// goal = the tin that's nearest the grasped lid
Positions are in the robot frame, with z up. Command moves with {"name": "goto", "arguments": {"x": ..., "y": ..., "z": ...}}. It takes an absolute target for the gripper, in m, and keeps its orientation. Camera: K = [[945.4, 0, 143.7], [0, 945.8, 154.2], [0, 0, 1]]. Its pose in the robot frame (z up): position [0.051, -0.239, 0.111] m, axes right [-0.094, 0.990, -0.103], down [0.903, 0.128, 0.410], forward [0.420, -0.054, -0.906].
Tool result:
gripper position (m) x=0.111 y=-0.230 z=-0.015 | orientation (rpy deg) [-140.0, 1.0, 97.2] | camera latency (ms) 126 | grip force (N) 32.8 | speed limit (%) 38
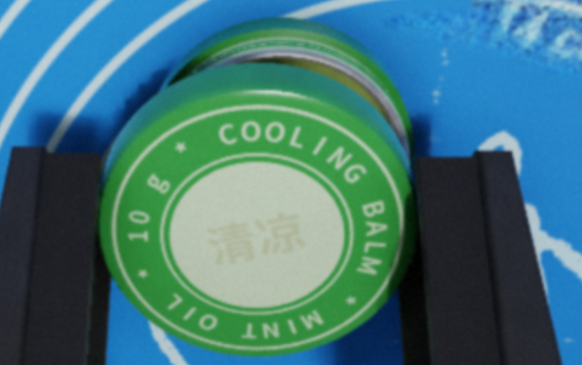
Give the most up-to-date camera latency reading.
126 ms

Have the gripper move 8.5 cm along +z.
{"name": "goto", "arguments": {"x": 0.111, "y": -0.230, "z": 0.070}}

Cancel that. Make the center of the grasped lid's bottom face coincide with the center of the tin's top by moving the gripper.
{"name": "goto", "arguments": {"x": 0.110, "y": -0.226, "z": -0.026}}
